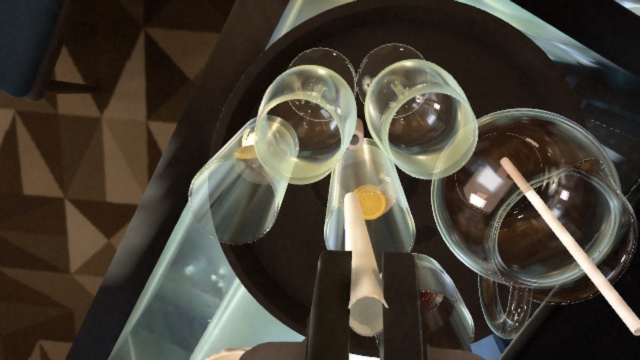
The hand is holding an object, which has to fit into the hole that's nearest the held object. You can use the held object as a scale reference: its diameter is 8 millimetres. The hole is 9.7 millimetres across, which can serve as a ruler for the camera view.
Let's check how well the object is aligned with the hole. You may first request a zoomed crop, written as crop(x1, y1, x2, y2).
crop(290, 90, 420, 220)
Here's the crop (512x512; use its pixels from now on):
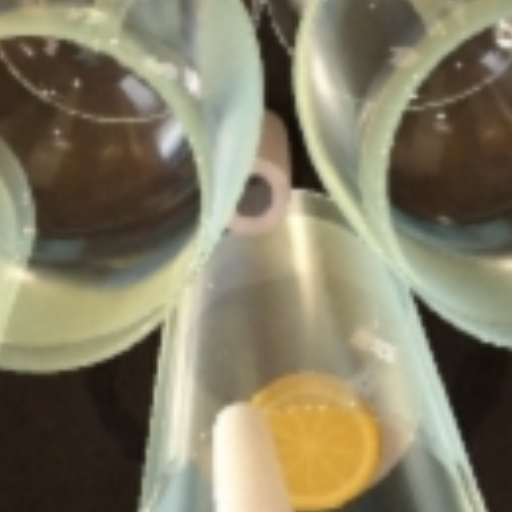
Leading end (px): (241, 430)
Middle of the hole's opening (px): (250, 196)
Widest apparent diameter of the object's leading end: 56 px
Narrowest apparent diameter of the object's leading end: 54 px
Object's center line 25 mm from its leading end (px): (244, 450)
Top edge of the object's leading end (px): (242, 402)
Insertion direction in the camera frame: [0.06, -0.30, 0.95]
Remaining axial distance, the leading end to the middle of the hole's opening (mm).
Hard to tell when looking along the axis: roughly 136 to 181 mm. A look from the side would settle it.
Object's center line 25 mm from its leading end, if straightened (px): (240, 493)
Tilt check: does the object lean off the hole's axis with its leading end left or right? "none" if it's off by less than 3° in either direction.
none
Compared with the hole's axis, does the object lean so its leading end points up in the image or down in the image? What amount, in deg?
13.4° down
